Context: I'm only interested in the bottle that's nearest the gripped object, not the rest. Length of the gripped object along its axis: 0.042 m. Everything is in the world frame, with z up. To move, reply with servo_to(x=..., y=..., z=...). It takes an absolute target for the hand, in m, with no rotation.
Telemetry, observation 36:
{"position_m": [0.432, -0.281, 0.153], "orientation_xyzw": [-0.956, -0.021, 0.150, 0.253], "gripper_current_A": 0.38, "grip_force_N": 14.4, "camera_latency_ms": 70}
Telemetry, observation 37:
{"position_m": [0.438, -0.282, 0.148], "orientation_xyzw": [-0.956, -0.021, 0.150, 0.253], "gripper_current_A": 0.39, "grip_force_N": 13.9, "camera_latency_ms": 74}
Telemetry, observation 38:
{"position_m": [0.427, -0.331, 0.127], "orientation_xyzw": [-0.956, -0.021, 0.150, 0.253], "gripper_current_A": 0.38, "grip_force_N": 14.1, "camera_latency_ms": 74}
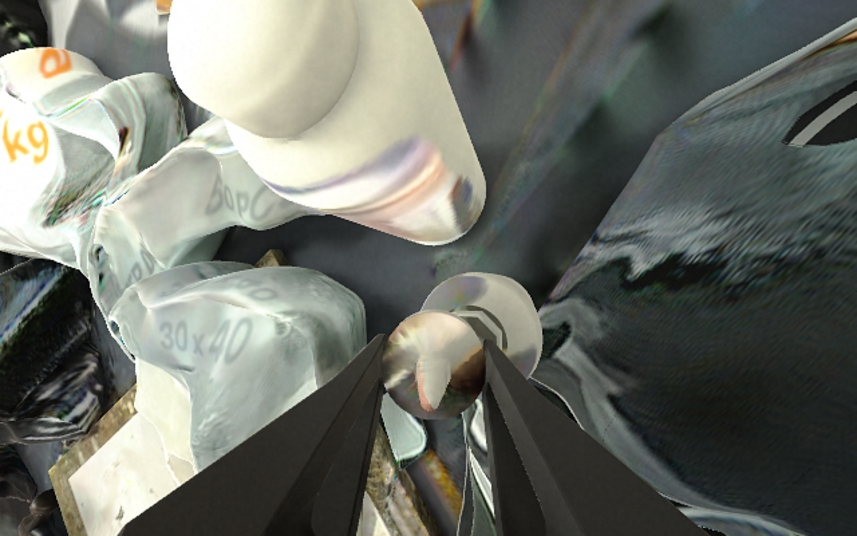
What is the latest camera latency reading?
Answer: 74 ms

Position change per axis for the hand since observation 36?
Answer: [-0.005, -0.050, -0.026]

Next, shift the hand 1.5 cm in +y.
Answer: servo_to(x=0.427, y=-0.316, z=0.127)
